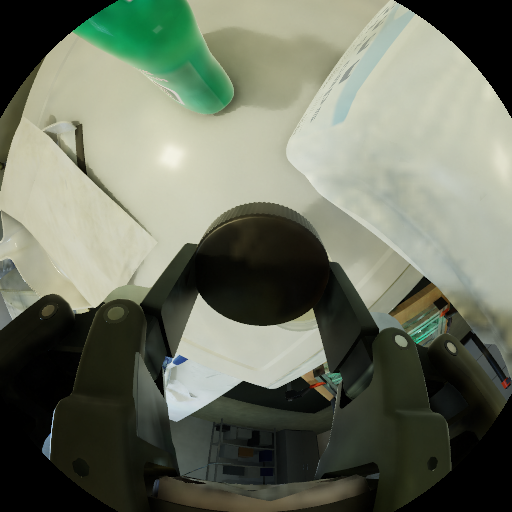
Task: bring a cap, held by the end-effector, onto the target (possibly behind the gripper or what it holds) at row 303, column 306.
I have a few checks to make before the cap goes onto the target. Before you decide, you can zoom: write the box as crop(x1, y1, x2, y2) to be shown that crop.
crop(90, 80, 400, 390)
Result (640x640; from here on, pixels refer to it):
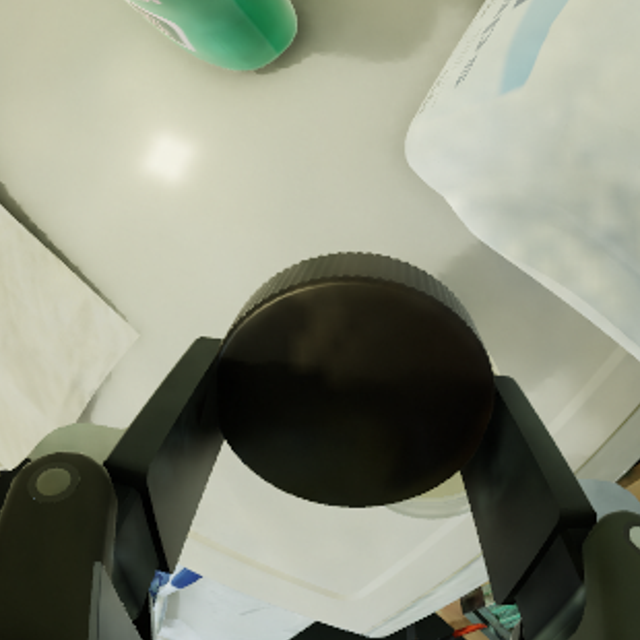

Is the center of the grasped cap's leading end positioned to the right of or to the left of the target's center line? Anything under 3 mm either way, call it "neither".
left

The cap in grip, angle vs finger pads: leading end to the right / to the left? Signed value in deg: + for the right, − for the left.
2

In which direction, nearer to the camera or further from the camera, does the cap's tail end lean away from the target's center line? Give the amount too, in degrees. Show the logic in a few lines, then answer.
Leading end at (353, 377)
10 mm back along its center line: (352, 407)
If it were straight, that would be at (354, 403)
The difference has a component of 4.2 px further from the camera
At about 4.83 px/mm, that's 4.2 / 4.83 = 0.9 mm
Its tail end leans asin(0.9 / 10) = 5° that way, so its leading end points nearer to the camera
Answer: further, 5 degrees

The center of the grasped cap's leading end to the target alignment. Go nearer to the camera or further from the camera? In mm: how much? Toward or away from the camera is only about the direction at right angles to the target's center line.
further, 31.9 mm

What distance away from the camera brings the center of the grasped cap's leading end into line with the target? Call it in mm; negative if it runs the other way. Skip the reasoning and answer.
31.9
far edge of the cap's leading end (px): (378, 466)
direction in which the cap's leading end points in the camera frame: [0.05, -0.52, 0.85]
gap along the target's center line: 6.8 mm
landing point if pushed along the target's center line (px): (353, 362)
